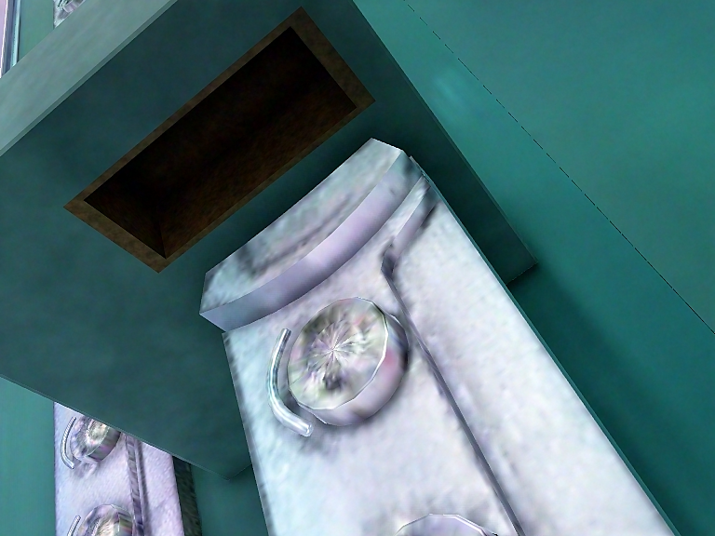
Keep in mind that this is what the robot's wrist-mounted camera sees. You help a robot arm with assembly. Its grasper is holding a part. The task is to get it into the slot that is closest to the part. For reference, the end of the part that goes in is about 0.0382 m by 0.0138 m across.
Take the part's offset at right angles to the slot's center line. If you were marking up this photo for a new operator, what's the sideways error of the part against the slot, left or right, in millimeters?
Right, 9 mm
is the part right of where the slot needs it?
yes
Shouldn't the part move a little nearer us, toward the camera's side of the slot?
Yes
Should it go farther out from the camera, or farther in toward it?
Farther in toward the camera, 8 mm.
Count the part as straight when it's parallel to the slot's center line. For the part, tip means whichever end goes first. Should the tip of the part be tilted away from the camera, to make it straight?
No
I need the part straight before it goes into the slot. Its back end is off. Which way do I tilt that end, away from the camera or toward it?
Away from the camera.
